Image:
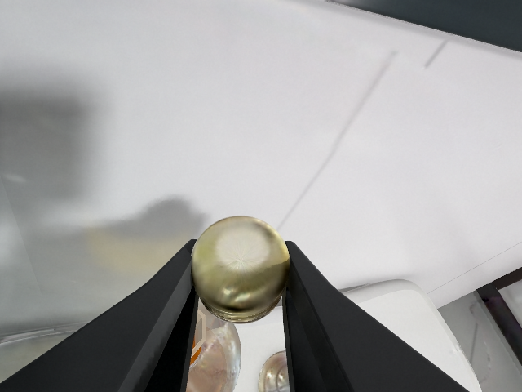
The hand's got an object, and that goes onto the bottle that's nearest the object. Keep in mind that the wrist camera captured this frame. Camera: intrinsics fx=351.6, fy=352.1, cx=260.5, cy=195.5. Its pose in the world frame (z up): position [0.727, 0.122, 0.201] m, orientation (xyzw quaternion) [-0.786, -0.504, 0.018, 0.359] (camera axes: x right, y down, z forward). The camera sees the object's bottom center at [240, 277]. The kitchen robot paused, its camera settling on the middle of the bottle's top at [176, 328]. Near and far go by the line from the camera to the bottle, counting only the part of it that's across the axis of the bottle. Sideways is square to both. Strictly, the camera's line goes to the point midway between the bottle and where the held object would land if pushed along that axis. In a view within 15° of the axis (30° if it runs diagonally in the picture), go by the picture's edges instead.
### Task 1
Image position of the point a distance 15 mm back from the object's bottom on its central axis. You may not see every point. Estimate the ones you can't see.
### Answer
[241, 264]
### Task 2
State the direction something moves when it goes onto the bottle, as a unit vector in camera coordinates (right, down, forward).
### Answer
[-0.33, 0.58, 0.74]
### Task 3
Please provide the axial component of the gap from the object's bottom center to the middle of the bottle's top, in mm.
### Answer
35.0 mm
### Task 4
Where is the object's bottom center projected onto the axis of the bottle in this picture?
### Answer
[194, 293]
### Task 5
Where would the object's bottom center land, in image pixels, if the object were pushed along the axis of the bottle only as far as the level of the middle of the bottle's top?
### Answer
[215, 313]
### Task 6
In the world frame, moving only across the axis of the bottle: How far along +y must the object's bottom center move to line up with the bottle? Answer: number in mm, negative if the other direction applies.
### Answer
-15.8
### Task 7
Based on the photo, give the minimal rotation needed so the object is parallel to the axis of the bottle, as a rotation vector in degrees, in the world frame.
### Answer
[-19, -2, 0]
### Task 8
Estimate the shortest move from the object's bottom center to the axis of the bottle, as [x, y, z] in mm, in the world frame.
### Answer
[-1.2, -15.8, 0.0]
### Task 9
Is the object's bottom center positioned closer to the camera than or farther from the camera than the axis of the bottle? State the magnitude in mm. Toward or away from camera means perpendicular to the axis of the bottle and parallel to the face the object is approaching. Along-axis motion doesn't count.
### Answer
Farther, 12.6 mm
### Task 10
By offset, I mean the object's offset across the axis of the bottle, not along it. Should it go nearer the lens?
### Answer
Yes
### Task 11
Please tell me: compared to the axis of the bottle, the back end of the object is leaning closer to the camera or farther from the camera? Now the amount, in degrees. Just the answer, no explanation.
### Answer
Closer, 17°
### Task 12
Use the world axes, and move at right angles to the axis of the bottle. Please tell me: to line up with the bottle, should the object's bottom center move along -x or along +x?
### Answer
-x
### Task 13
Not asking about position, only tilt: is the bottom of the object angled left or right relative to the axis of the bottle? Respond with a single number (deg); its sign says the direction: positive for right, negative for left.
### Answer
8
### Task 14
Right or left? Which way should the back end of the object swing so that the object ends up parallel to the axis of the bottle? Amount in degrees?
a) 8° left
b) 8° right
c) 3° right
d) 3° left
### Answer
b
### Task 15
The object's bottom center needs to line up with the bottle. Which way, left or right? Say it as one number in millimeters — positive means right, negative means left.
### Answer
-9.6
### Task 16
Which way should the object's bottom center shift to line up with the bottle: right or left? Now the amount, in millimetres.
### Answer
Left, 9.6 mm
